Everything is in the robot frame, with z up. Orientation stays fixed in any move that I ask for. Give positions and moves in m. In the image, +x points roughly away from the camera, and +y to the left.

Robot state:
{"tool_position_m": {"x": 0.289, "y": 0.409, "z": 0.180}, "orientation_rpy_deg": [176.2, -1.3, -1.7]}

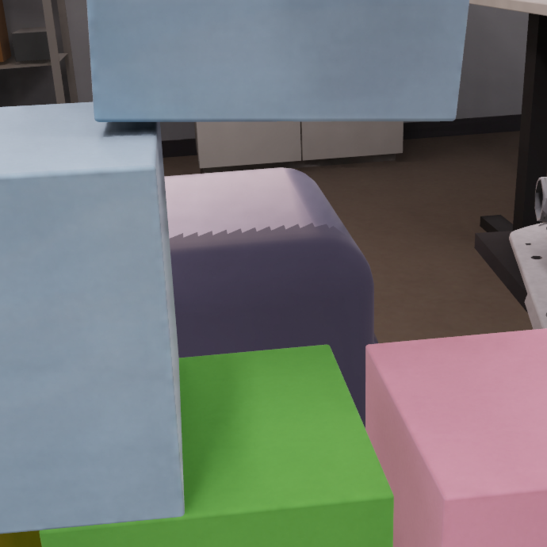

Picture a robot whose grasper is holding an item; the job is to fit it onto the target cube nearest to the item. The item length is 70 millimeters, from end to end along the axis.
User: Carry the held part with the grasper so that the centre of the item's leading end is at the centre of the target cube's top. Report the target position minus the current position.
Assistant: {"x": -0.024, "y": 0.004, "z": -0.071}
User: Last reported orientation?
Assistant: [176.2, -1.3, -1.7]
